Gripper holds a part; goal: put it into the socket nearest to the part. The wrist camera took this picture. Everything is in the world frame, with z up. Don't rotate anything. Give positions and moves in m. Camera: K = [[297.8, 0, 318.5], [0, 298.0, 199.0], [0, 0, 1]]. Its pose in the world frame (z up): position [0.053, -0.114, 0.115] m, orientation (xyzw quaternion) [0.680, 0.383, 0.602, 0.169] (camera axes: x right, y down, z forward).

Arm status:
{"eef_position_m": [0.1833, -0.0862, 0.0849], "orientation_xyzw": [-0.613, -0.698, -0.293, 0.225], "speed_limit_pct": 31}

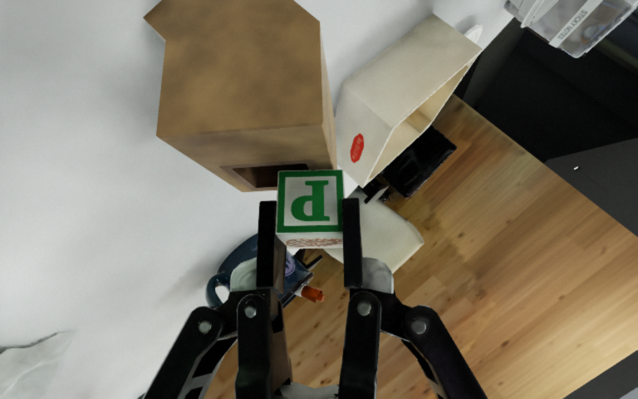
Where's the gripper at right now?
[0.1833, -0.0862, 0.0849]
